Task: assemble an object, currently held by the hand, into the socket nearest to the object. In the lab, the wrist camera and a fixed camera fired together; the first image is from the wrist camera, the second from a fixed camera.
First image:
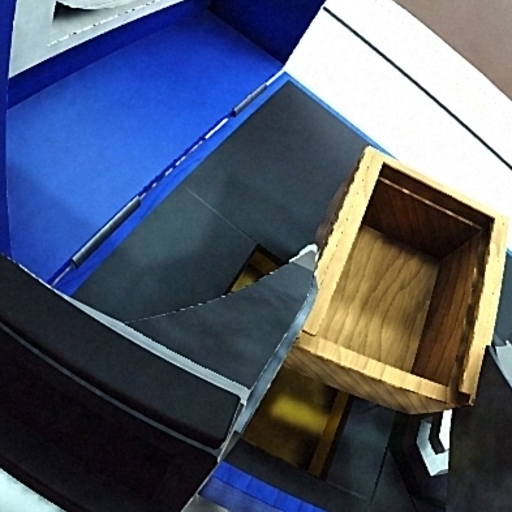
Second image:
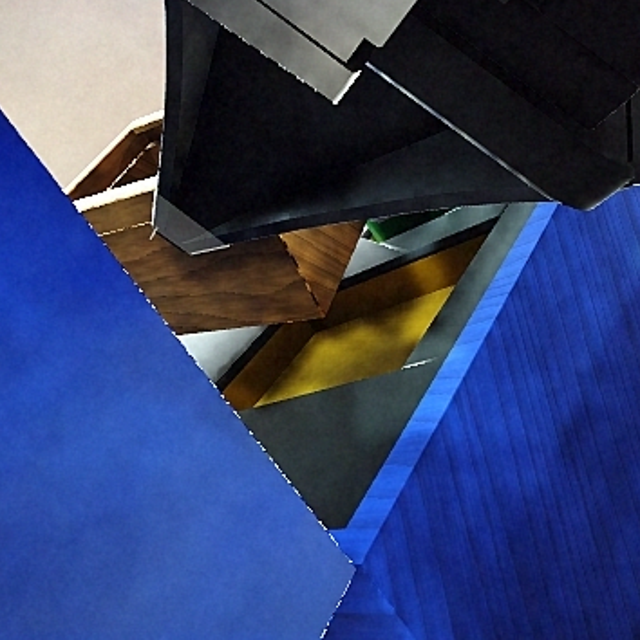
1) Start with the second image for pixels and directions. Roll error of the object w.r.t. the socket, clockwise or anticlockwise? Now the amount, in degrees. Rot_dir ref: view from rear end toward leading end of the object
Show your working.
Across its leading end, its midline runs from (160, 281) to (357, 244)
Matched to the socket, that would run from (165, 274) to (353, 252)
So it's rolled about 6° anticlockwise
Answer: anticlockwise, 6 deg
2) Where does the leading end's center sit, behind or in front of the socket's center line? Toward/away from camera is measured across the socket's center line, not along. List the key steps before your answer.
The second image: leading end at (248, 264), socket at (331, 325)
The first image: leading end at (367, 306), socket at (287, 357)
Let g be the gap along the axis, d the offset away from the second image's camera, and s the offset to the right in the second image
s ≈ -7.1 mm
In the second image it looks 21.6 mm out along the axis: 0.96 g + 0.28 d + 0.01 s = 21.6
In the first image it looks 28.2 mm out along the axis: 0.54 g + 0.8 d - 0.25 s = 28.2
Solving: g = 16.1 mm, d = 22.2 mm
Answer: behind
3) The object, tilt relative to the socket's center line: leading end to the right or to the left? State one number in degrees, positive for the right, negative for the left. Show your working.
Leading end at (248, 264)
10 mm back along its center line: (228, 229)
If it were straight, that would be at (223, 228)
The difference has a component of 4.1 px to the right
At about 4.49 px/mm, that's 4.1 / 4.49 = 0.9 mm
Its rear end leans asin(0.9 / 10) = 5° that way, so its leading end points to the left
Answer: -5
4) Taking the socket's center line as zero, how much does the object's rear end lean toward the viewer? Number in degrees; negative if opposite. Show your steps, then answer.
If it were straight, the object would be seen about 81° from end-on
It's seen about 64° from end-on
Its rear end leans 81 - 64 = 17° toward the viewer, so its leading end points away from the viewer
Answer: 17
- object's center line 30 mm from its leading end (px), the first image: (413, 274)
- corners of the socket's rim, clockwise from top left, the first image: (258, 244), (376, 327), (324, 480), (163, 388)
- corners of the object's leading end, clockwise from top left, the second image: (197, 228), (384, 184), (325, 318), (115, 343)
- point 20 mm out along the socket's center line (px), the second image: (275, 243)
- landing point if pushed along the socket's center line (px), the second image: (288, 321)
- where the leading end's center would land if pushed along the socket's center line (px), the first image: (338, 325)
